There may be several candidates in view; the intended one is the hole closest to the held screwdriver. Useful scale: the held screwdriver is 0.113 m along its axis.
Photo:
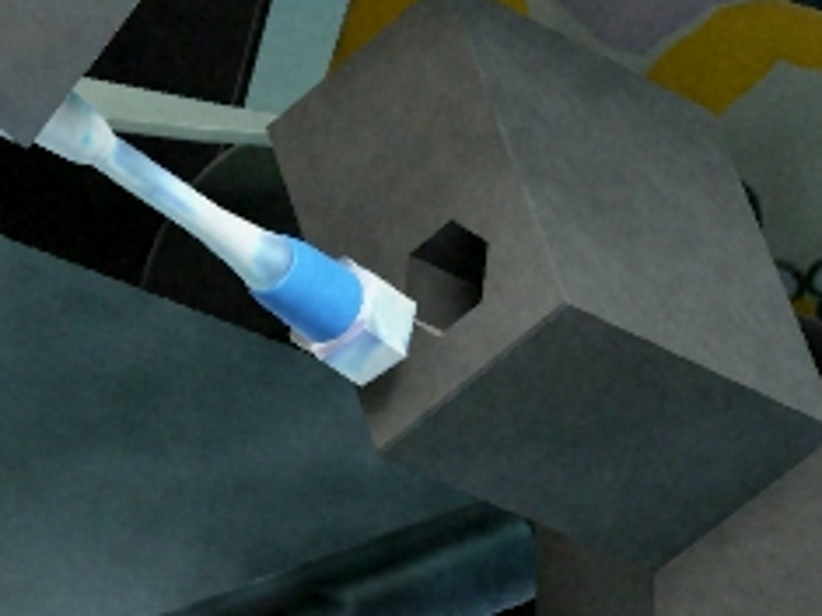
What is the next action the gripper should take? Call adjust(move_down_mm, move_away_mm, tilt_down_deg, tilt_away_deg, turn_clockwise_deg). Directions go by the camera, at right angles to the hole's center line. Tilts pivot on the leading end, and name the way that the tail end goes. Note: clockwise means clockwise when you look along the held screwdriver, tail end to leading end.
adjust(-6.9, -0.4, 8, 0, 0)
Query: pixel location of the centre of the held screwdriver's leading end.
(374, 335)
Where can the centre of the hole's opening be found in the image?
(444, 278)
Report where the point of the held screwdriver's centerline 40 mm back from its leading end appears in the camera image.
(73, 129)
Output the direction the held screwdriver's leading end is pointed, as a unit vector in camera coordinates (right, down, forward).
[0.61, 0.42, 0.67]
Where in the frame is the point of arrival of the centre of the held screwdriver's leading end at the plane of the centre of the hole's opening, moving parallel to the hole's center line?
(407, 350)
